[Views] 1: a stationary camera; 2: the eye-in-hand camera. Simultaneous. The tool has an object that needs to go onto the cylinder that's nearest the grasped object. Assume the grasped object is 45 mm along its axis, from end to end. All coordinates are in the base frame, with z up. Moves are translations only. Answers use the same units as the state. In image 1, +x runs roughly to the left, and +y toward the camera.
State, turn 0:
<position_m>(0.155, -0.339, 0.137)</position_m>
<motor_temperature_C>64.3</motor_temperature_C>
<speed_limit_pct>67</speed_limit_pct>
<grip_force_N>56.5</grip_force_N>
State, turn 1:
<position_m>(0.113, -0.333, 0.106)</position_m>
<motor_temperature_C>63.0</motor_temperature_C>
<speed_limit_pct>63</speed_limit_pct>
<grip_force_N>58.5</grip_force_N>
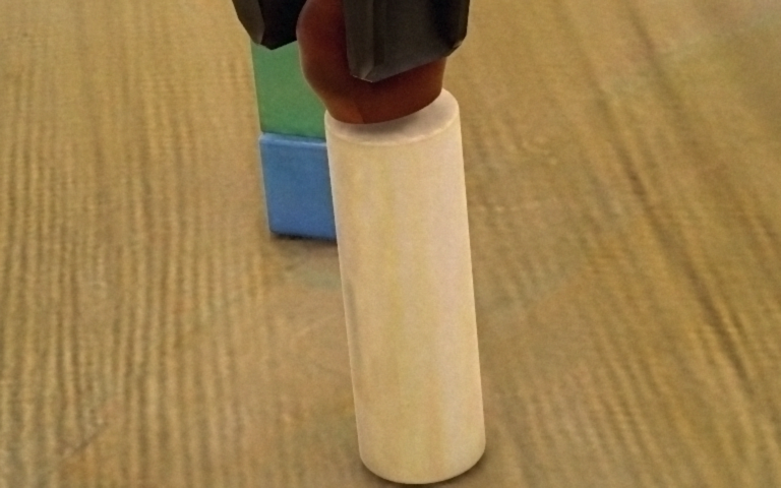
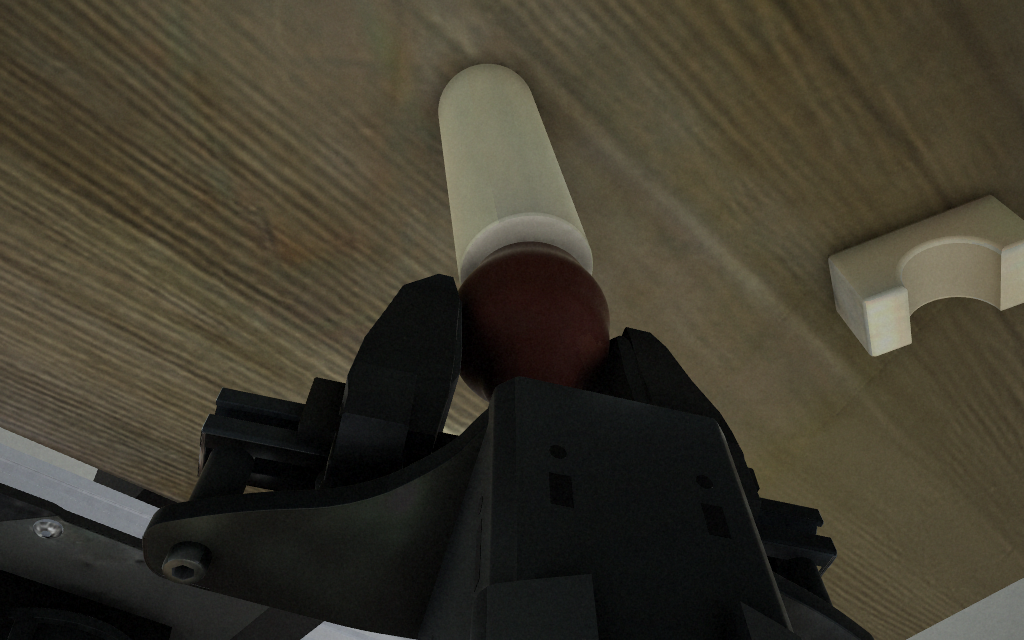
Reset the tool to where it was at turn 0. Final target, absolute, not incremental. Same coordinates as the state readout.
(0.155, -0.339, 0.137)
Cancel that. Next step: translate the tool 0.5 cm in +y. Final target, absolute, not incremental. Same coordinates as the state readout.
(0.113, -0.328, 0.106)
